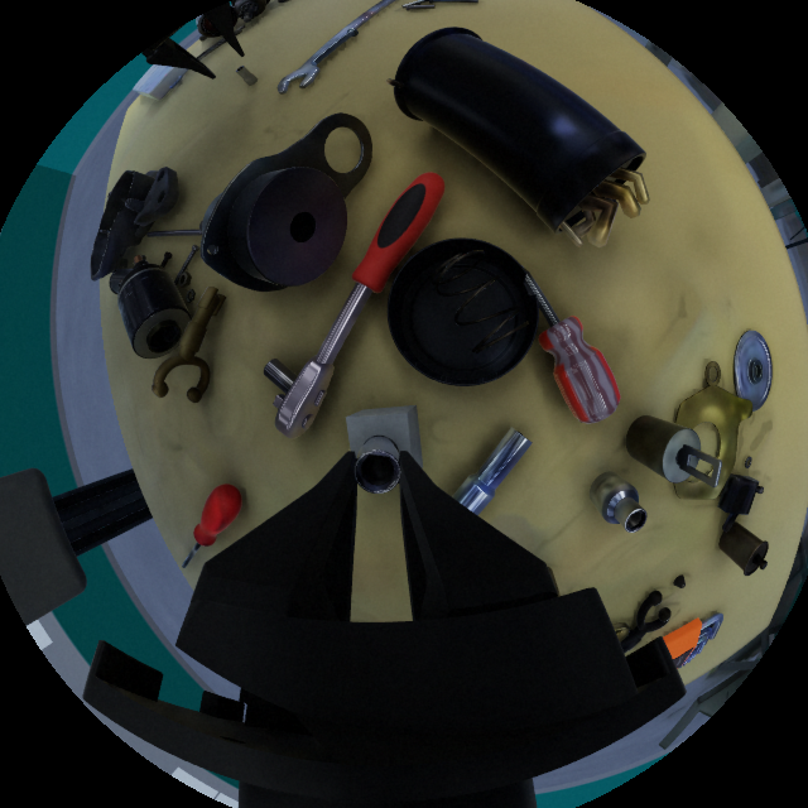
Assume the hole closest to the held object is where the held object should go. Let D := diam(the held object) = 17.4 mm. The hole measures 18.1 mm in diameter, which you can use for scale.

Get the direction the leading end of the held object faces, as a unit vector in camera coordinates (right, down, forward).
[-0.05, -0.15, 0.99]

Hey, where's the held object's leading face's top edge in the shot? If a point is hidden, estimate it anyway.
x=379, y=436

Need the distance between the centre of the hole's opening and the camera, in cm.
13.7 cm

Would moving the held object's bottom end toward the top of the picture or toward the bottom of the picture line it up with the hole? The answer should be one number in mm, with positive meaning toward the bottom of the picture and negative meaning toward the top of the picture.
2.1

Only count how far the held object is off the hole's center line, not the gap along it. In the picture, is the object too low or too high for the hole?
It's too high in the picture.

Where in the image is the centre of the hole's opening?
x=380, y=454

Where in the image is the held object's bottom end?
x=379, y=451

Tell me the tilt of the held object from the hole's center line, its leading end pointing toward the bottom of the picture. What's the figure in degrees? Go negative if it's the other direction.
-1.0

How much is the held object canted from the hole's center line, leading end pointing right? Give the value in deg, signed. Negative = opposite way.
-14.8

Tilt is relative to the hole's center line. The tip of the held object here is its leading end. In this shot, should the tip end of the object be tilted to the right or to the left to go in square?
It should be tilted to the right.

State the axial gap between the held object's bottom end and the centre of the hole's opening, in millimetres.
2.9 mm

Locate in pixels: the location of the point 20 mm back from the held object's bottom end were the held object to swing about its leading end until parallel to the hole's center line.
x=364, y=466

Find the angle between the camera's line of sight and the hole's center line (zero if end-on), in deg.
23.9 degrees

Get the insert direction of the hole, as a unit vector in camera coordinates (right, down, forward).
[0.21, -0.13, 0.97]

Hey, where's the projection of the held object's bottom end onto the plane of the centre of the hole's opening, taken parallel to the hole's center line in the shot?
x=381, y=450
